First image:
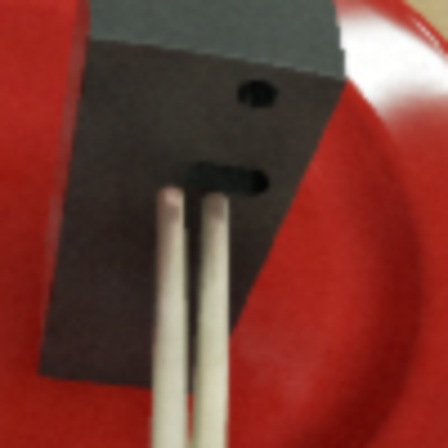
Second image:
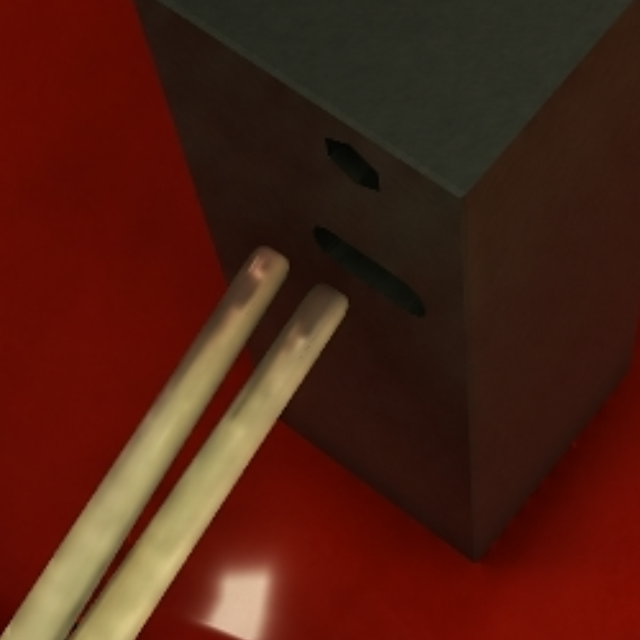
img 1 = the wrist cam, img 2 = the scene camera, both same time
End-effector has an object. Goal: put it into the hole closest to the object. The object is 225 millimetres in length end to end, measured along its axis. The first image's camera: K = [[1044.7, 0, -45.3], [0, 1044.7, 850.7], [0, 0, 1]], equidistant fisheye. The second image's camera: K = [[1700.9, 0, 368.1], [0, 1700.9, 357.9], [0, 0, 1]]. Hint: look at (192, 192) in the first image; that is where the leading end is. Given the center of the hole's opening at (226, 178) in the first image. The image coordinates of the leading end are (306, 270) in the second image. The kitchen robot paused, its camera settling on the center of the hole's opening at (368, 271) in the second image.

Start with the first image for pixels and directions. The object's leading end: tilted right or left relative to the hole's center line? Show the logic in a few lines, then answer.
Leading end at (192, 192)
30 mm back along its center line: (190, 379)
If it were straight, that would be at (197, 354)
The difference has a component of 8.6 px left
At about 7.1 px/mm, that's 8.6 / 7.1 = 1.2 mm
Its back end leans asin(1.2 / 30) = 2° that way, so its leading end points right
=> Right
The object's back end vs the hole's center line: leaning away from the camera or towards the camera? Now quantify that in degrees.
Away, 18 degrees
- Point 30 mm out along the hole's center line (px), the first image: (234, 338)
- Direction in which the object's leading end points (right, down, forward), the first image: [0.04, -0.97, -0.24]
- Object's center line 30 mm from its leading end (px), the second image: (129, 544)
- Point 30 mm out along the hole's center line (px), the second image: (151, 522)
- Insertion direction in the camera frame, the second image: [0.62, -0.73, 0.28]
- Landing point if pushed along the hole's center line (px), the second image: (326, 247)
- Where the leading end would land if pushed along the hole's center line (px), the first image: (192, 178)
